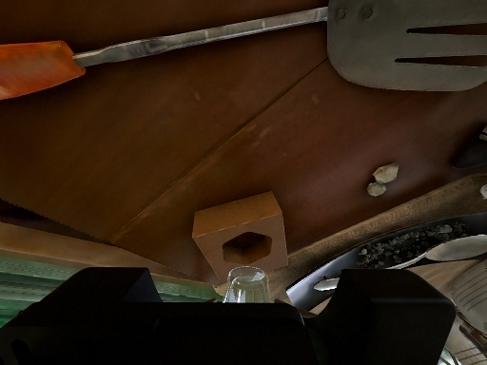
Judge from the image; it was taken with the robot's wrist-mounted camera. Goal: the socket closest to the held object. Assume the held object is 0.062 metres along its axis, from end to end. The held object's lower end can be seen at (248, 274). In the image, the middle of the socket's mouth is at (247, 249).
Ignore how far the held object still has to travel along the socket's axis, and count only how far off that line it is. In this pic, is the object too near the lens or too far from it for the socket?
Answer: Too far
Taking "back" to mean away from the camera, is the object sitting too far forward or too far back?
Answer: too far back
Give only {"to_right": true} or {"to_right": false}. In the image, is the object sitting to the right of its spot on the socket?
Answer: {"to_right": false}
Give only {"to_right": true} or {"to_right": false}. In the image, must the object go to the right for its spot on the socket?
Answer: {"to_right": true}
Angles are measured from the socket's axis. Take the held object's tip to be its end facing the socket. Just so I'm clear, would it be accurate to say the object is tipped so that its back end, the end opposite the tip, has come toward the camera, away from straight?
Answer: No
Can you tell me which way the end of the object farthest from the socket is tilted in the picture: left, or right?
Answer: Left
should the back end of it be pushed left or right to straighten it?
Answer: right
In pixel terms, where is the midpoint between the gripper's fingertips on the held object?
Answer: (244, 303)
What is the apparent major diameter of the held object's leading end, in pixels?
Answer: 39 px
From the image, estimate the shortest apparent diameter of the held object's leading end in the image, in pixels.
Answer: 16 px
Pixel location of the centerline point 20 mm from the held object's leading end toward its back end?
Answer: (247, 299)
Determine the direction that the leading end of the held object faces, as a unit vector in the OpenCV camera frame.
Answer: [0.06, -0.64, 0.77]
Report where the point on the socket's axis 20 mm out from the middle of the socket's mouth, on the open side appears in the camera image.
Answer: (252, 273)
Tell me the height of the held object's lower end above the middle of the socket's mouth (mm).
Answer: 5.2 mm
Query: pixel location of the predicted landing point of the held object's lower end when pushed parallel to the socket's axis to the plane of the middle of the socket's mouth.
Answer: (247, 269)
